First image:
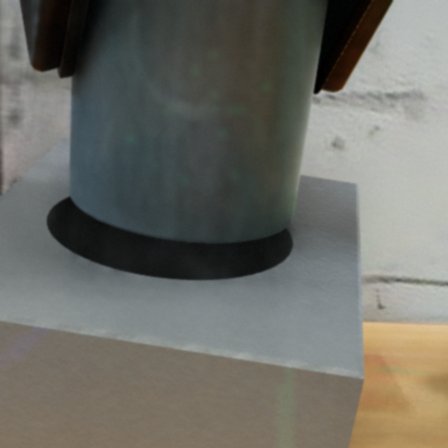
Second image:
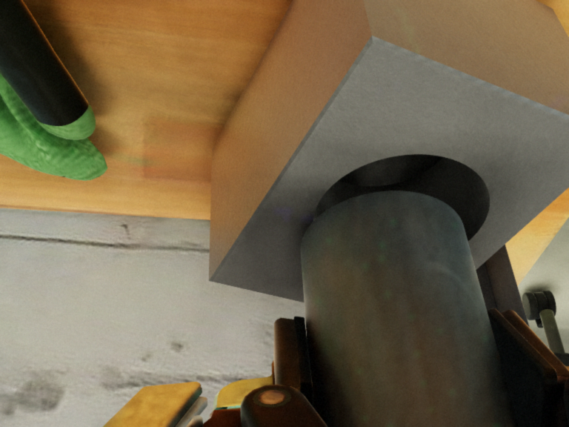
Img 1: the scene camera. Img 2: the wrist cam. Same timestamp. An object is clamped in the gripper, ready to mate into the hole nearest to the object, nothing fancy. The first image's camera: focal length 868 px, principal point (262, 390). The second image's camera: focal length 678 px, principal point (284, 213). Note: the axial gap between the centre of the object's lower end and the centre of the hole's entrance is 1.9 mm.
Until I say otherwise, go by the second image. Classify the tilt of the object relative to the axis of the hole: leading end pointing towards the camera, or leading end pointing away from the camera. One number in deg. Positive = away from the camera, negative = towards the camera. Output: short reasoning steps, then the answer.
If it were straight, the object would be seen about 53° from end-on
It's seen about 54° from end-on
Its tail end leans 54 - 53 = 1° away from the camera, so its leading end points towards the camera
Answer: -1
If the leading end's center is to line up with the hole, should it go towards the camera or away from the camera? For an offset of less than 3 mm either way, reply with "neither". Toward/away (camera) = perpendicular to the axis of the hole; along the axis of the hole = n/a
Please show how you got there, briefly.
The second image: leading end at (381, 244), hole at (400, 217)
The first image: leading end at (183, 201), hole at (172, 227)
Let g be the gap along the axis, d the offset away from the second image's camera, and s the offset to the right in the second image
s ≈ -6.2 mm
In the second image it looks 5.8 mm out along the axis: 0.77 g + 0.63 d + 0.01 s = 5.8
In the first image it looks 1.6 mm across the axis (right is positive): -0.52 d - 0.85 s = 1.6
Solving: g = 1.8 mm, d = 7.1 mm
Answer: Towards
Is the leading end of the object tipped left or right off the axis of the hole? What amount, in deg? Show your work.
Leading end at (381, 244)
30 mm back along its center line: (398, 345)
If it were straight, that would be at (400, 344)
The difference has a component of 1.6 px left
At about 4.3 px/mm, that's 1.6 / 4.3 = 0.4 mm
Its tail end leans asin(0.4 / 30) = 1° that way, so its leading end points right
Answer: 1 deg right
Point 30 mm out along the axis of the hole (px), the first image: (186, 57)
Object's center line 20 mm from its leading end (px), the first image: (192, 94)
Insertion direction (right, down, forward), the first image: [-0.13, 0.84, 0.52]
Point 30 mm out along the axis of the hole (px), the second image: (422, 318)
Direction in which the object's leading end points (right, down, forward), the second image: [-0.04, -0.77, 0.64]
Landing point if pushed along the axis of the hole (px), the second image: (380, 238)
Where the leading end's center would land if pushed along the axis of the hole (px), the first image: (182, 210)
